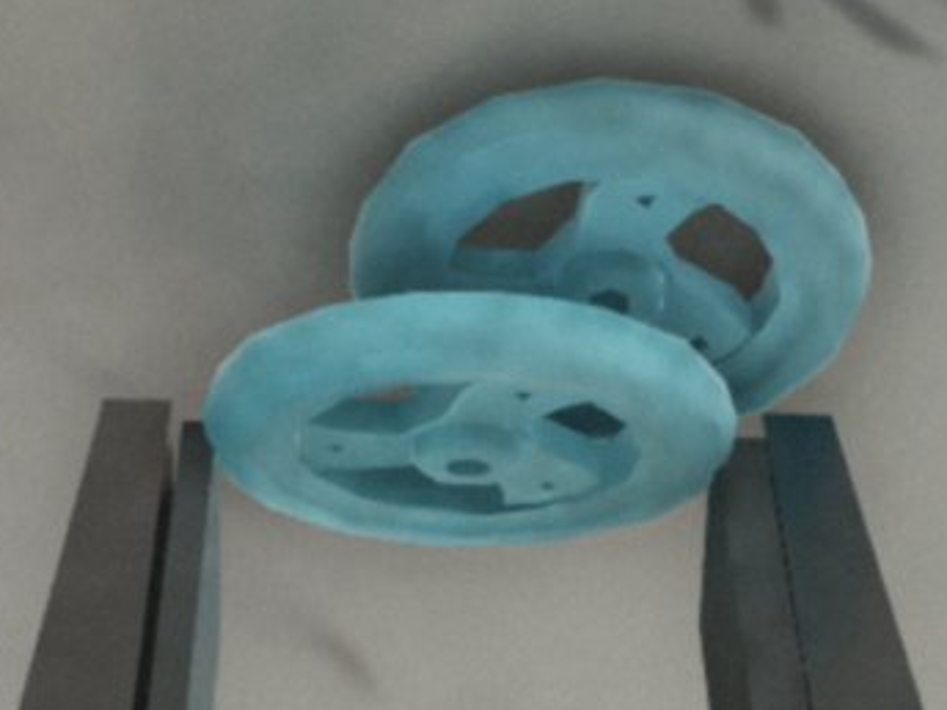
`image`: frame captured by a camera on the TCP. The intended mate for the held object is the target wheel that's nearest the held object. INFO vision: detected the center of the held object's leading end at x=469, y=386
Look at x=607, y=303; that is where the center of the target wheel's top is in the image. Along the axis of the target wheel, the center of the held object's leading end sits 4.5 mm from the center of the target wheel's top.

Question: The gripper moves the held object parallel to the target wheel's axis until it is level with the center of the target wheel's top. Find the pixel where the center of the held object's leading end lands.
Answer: x=469, y=325
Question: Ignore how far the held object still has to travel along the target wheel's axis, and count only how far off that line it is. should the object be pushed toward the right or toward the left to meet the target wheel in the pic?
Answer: toward the right
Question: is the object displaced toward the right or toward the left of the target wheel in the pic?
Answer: toward the left
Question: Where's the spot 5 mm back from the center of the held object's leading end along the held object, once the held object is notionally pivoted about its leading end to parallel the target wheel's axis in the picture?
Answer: x=468, y=457
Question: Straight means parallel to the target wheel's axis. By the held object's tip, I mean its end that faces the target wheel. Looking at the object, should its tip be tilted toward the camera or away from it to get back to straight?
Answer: away
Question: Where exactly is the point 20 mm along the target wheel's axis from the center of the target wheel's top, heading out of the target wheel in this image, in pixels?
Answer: x=616, y=594
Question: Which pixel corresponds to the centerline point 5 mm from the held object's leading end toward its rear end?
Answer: x=468, y=467
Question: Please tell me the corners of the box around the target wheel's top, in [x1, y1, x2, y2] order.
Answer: [355, 135, 863, 454]
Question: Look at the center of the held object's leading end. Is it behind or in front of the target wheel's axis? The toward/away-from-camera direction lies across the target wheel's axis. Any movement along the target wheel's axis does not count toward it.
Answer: Behind
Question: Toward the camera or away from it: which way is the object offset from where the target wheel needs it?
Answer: Away
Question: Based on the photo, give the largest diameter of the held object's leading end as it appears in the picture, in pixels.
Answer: 516
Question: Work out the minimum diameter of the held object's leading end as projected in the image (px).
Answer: 205
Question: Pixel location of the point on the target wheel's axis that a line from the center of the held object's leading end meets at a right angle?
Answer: x=609, y=364
